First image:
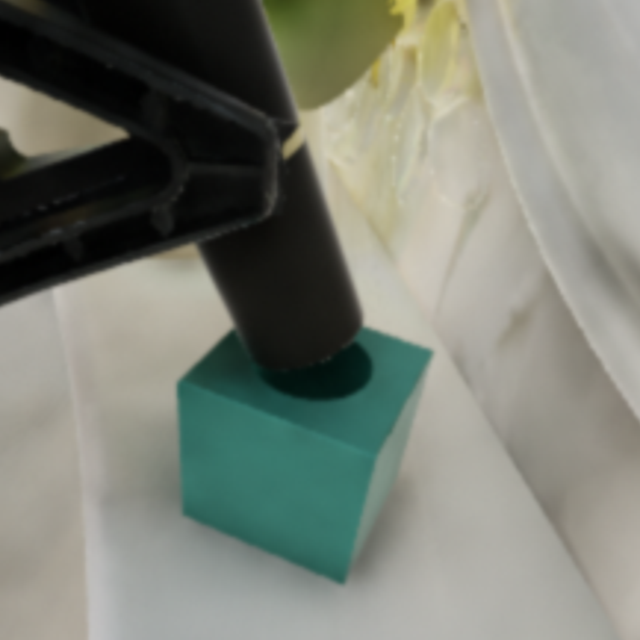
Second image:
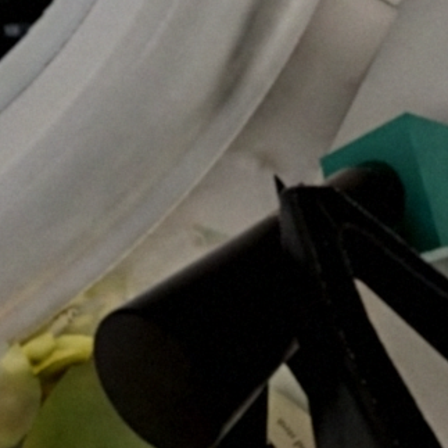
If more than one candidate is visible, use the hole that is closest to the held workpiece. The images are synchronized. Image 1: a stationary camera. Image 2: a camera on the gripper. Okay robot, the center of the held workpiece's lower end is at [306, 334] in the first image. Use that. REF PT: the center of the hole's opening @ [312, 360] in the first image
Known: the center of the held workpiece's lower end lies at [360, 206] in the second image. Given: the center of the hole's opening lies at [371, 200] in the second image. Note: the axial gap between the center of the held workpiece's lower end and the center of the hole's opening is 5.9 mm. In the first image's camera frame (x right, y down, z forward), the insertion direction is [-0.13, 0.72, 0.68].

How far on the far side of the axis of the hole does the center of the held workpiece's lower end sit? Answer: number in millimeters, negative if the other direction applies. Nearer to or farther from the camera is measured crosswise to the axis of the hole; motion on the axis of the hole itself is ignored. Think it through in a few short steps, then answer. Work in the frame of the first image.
The first image: leading end at [306, 334], hole at [312, 360]
The second image: leading end at [360, 206], hole at [371, 200]
Let g be the gap along the axis, d the offset away from the first image's camera, and s the offset to the right in the first image
s ≈ -2.0 mm
In the first image it looks 5.1 mm out along the axis: 0.8 g + 0.59 d + 0.01 s = 5.1
In the second image it looks 1.9 mm across the axis (down is positive): 0.64 d - 0.77 s = 1.9
Solving: g = 6.0 mm, d = 0.6 mm
=> 0.6
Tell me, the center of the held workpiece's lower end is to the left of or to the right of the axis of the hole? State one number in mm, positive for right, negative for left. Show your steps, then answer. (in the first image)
Leading end at [306, 334], hole at [312, 360]
Gap along the axis ≈ 5.9 mm
Pushed straight in, it lands at [303, 357]
Its miss has a component of 9.7 px left
Scale that way ≈ 4.87 px/mm
Offset = 9.7 / 4.87 = 2.0 mm
=> -2.0
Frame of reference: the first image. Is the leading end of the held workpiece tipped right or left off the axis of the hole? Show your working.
Leading end at [306, 334]
50 mm back along its center line: [196, 62]
If it were straight, that would be at [341, 49]
The difference has a component of 146.1 px left
At about 6.78 px/mm, that's 146.1 / 6.78 = 21.5 mm
Its rear end leans asin(21.5 / 50) = 25° that way, so its leading end points right
=> Right
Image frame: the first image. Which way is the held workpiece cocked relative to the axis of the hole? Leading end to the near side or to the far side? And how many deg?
Near side, 1°
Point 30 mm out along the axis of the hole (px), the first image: [331, 221]
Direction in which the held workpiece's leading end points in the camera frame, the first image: [0.31, 0.72, 0.62]
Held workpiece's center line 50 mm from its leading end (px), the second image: [255, 297]
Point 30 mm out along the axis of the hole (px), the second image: [296, 197]
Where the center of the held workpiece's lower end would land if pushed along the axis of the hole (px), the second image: [373, 206]
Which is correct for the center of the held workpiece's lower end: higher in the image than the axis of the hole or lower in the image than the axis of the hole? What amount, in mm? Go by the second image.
Lower, 1.9 mm
